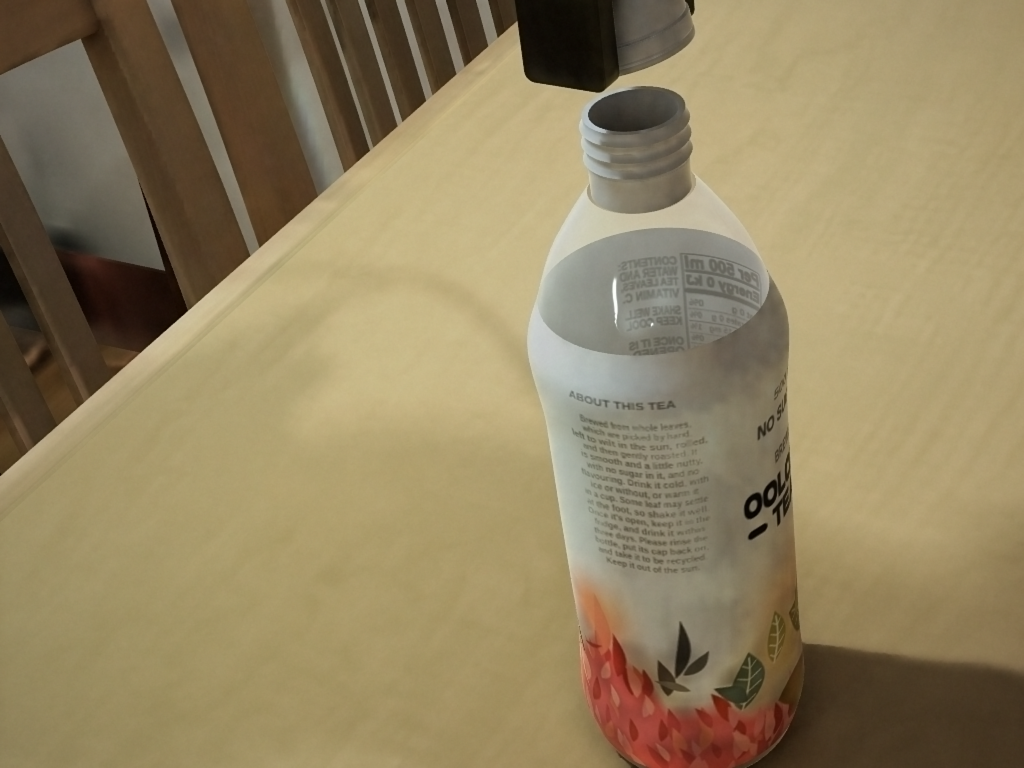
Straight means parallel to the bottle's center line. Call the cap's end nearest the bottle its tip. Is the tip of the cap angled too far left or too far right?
Too far right

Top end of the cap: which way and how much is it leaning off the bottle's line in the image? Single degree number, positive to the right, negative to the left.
-9°

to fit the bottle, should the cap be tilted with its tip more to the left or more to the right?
left

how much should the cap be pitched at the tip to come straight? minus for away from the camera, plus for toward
-6°

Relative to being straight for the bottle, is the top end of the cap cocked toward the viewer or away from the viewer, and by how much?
Away from the viewer, 6°
